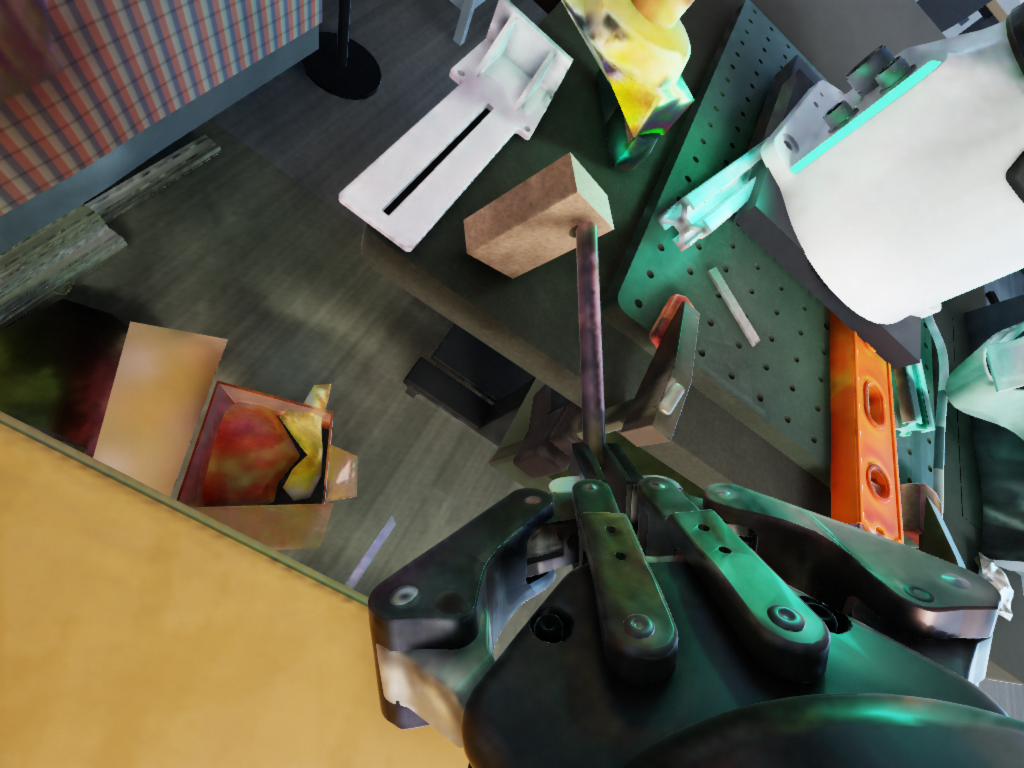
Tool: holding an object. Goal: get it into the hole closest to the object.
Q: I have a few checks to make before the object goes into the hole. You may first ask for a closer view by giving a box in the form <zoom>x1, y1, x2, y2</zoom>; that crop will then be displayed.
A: <zoom>530, 150, 650, 270</zoom>
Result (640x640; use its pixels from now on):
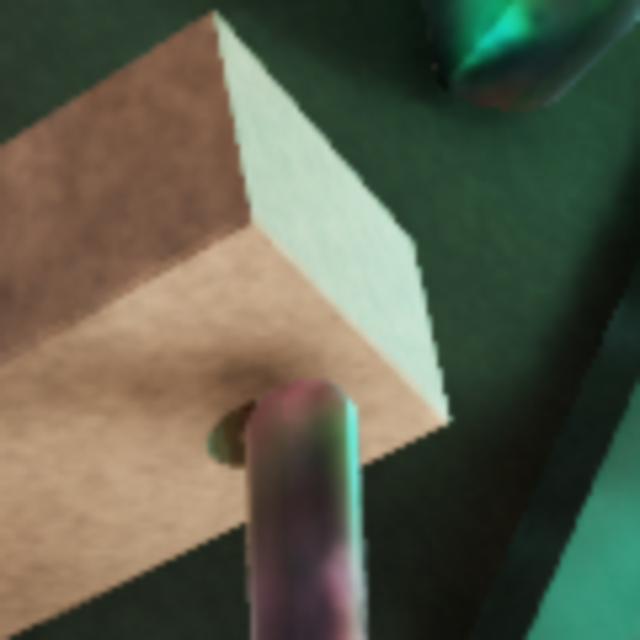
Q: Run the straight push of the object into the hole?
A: Not yet. Swing the object's back end 8° right and 5° closer to the camera, pivoting on its leading end. Move the object 3.3 mm left and 8.5 mm farther from the camera. Then guide it straight in.
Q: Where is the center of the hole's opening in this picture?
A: [266, 432]
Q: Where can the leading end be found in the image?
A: [301, 399]
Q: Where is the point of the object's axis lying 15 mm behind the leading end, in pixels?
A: [307, 572]
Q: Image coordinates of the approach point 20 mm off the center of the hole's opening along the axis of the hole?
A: [304, 638]
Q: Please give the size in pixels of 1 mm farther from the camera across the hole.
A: 6.5
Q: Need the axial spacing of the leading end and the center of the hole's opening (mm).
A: 3.3 mm
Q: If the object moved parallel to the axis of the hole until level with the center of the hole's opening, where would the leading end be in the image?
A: [294, 364]
